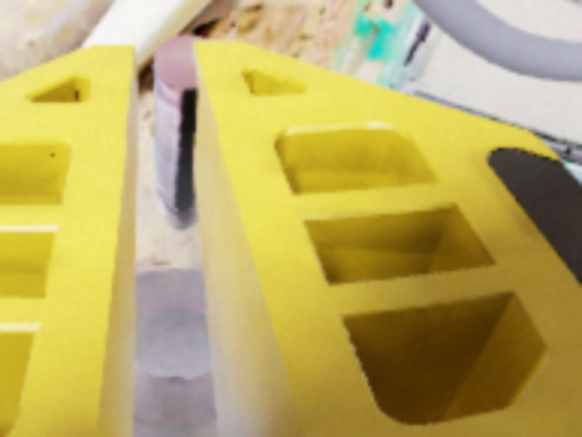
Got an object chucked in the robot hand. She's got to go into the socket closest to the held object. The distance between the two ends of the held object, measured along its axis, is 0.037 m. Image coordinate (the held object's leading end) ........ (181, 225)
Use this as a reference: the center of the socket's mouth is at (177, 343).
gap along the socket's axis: 15 mm
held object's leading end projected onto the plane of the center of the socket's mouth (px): (175, 287)

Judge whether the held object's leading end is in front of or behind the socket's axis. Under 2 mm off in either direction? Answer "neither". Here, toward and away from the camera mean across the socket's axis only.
behind

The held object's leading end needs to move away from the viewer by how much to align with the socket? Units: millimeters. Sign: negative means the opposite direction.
-9

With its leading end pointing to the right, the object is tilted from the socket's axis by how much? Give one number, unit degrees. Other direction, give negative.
0.9

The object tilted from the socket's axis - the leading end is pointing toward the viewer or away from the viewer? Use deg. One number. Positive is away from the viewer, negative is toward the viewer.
9.9

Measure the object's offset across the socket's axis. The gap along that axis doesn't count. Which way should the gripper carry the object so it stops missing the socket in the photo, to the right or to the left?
It should carry it to the right.
